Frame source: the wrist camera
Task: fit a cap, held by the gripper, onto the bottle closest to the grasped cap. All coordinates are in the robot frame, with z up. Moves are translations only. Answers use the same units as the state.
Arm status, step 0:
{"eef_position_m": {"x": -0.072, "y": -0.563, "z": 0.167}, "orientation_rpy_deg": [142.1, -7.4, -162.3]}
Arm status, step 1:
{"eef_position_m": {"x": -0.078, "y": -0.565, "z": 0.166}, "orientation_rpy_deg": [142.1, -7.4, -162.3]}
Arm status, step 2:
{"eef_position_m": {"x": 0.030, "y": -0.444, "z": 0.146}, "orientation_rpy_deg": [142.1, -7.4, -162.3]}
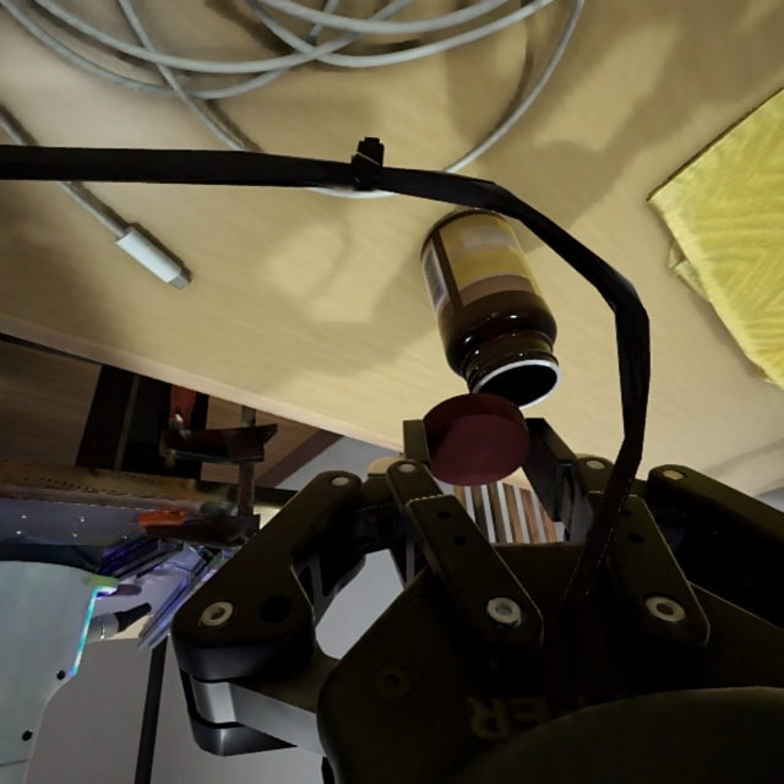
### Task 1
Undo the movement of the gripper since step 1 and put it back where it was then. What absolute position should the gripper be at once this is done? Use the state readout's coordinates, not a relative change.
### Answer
{"x": -0.078, "y": -0.565, "z": 0.166}
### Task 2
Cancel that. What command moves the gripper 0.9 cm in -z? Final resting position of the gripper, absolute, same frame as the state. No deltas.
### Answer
{"x": 0.030, "y": -0.444, "z": 0.137}
